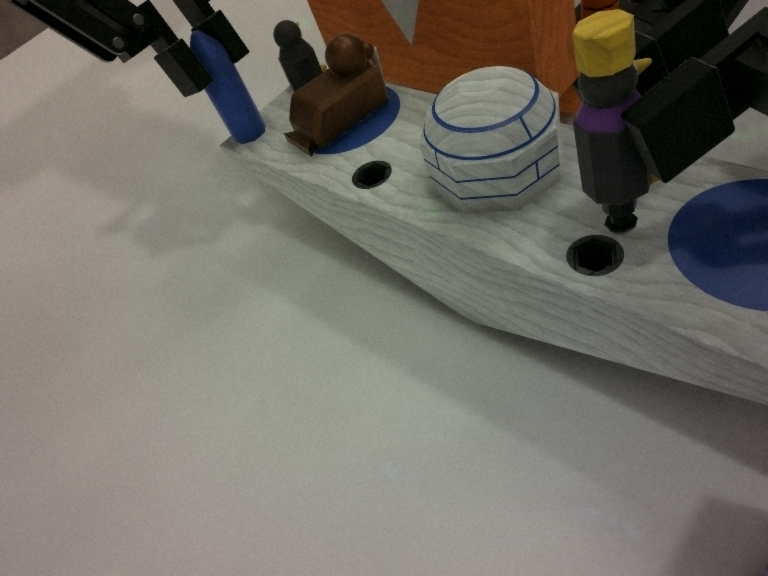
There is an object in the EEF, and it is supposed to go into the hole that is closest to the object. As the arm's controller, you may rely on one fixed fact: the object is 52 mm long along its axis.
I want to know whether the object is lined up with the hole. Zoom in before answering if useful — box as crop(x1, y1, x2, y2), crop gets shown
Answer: crop(550, 130, 730, 310)
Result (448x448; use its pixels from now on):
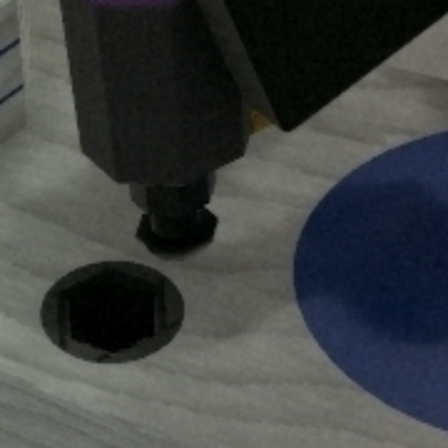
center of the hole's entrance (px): (111, 311)
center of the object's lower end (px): (178, 245)
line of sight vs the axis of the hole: 41°
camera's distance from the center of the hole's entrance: 16.2 cm
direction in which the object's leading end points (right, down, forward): [0.33, 0.67, 0.67]
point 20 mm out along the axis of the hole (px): (107, 169)
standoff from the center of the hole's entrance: 8.9 mm
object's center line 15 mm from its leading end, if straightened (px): (180, 129)
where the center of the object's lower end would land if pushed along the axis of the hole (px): (176, 305)
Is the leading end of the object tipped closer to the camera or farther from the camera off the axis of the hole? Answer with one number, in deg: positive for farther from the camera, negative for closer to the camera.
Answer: -4
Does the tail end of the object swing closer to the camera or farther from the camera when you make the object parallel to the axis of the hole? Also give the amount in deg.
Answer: 4° closer
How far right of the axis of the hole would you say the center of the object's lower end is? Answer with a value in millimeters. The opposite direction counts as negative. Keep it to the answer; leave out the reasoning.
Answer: 6.3
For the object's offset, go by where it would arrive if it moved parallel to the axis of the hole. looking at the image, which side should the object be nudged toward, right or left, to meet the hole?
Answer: left
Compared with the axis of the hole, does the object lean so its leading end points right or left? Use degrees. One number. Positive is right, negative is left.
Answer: 4
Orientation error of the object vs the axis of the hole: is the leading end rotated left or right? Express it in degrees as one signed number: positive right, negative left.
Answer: 4
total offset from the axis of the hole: 6.3 mm
